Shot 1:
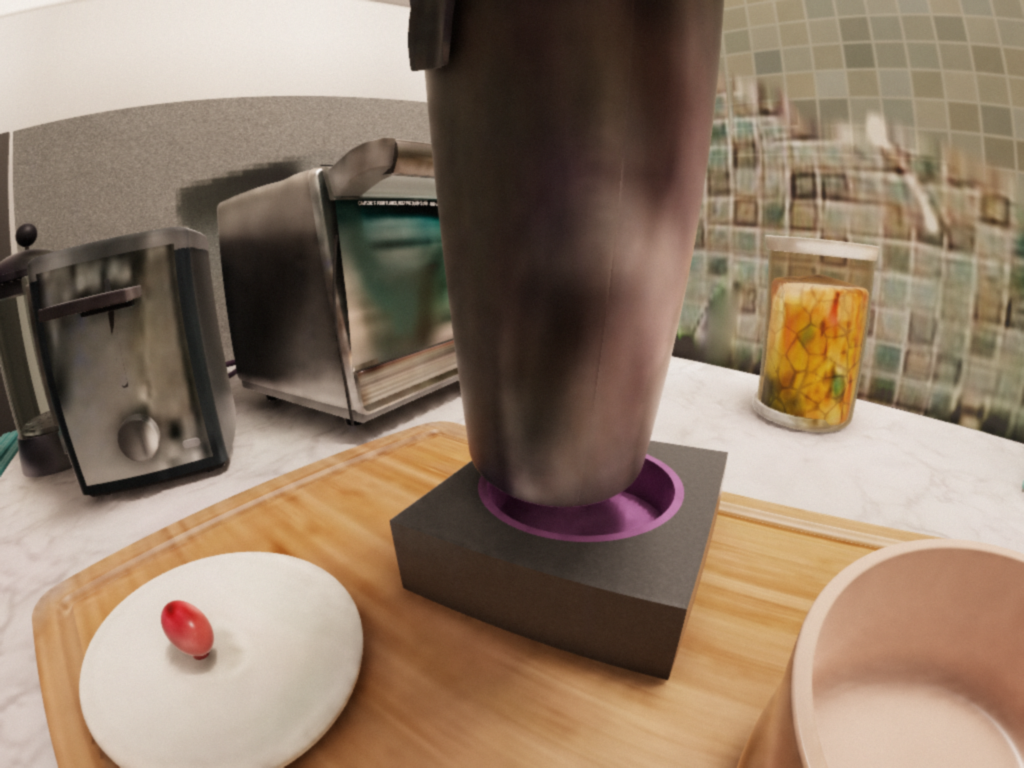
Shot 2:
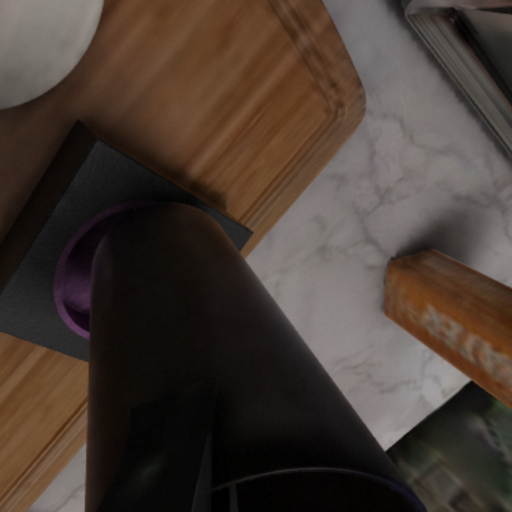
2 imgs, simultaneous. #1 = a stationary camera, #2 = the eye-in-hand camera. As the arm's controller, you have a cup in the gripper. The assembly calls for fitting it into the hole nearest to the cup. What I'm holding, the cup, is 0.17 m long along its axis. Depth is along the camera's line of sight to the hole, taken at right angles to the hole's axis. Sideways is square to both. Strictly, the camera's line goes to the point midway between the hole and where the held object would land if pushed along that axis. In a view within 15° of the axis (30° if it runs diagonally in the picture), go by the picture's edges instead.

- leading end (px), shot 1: [556, 448]
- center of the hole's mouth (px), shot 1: [580, 482]
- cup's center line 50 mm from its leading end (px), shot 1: [563, 339]
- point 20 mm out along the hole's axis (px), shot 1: [581, 437]
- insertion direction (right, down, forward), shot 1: [0.04, 0.95, 0.30]
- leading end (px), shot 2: [161, 266]
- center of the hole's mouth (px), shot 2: [130, 275]
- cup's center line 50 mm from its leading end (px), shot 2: [178, 323]
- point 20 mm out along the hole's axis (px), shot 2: [144, 294]
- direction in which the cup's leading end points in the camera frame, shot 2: [-0.14, -0.44, 0.88]
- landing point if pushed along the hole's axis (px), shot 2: [153, 258]
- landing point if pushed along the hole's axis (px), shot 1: [556, 469]
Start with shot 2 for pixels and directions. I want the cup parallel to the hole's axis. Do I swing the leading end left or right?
left
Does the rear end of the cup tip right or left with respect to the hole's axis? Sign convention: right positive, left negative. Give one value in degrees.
-11.9
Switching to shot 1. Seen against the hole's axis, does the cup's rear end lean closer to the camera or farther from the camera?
closer
